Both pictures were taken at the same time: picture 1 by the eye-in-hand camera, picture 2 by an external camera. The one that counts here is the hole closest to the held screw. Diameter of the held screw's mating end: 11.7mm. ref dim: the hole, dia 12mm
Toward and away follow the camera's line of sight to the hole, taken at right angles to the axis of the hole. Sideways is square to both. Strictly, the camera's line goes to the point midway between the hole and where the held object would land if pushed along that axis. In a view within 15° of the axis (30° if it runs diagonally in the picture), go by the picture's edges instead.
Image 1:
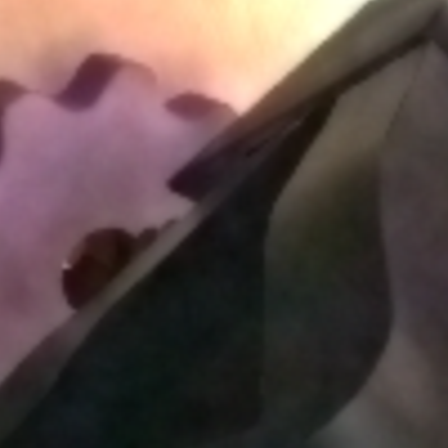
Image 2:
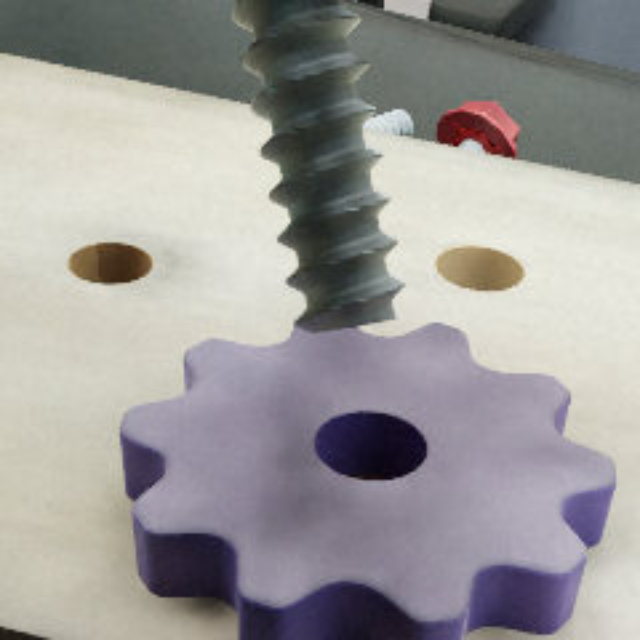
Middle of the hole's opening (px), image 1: (105, 274)
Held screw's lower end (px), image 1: (157, 271)
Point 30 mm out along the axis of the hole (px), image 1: (231, 350)
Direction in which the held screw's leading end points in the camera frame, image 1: [-0.65, 0.31, 0.70]
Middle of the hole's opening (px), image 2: (371, 444)
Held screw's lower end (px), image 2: (348, 328)
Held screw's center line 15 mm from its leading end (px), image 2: (319, 170)
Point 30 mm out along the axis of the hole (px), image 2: (392, 169)
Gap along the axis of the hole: 12 mm
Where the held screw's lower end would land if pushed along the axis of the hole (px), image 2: (342, 428)
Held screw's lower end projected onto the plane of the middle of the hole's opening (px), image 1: (109, 244)

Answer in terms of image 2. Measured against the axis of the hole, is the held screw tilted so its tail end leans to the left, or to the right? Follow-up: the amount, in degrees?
15° left

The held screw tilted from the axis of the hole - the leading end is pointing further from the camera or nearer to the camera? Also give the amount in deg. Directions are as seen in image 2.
30° nearer

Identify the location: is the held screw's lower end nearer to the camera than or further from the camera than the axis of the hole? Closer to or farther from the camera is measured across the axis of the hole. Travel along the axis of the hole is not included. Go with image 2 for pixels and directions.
Further

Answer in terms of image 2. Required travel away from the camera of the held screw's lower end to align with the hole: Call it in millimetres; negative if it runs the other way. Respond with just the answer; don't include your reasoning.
-2

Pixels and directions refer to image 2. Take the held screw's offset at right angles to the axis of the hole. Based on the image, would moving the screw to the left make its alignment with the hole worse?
Yes

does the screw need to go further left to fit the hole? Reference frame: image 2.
no
